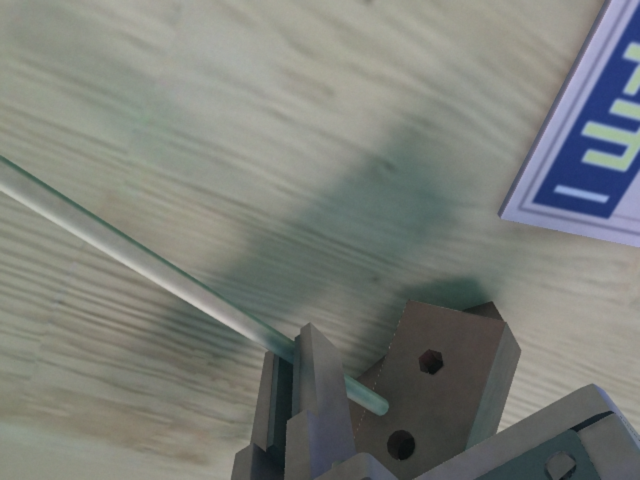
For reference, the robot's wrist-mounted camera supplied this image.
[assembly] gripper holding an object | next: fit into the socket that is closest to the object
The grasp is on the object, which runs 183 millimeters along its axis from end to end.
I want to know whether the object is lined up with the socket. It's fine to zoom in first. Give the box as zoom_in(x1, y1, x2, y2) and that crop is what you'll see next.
zoom_in(300, 330, 450, 480)
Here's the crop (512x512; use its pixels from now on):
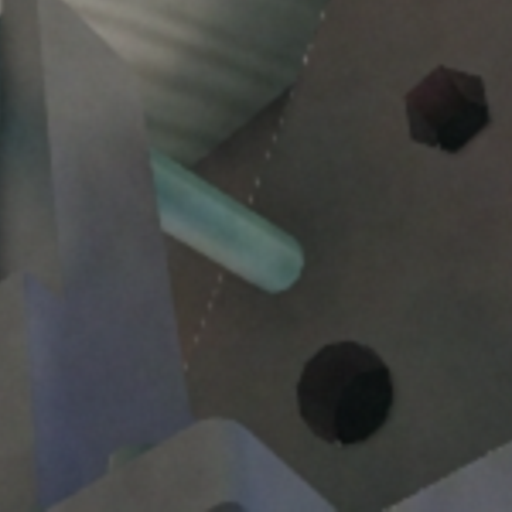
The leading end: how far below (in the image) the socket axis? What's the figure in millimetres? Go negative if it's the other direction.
-10.8
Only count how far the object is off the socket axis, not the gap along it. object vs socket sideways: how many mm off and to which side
2.0 mm, left
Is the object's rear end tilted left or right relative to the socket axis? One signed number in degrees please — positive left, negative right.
11
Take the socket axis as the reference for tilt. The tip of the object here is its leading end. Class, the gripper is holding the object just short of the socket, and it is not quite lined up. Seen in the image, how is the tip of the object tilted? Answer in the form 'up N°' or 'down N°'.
down 4°
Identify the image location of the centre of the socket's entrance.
(344, 392)
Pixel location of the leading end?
(281, 265)
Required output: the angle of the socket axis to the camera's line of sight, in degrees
23°
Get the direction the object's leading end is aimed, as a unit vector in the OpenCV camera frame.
[0.60, 0.50, 0.62]
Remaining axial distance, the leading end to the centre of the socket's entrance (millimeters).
12.2 mm
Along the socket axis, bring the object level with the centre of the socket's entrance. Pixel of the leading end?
(320, 296)
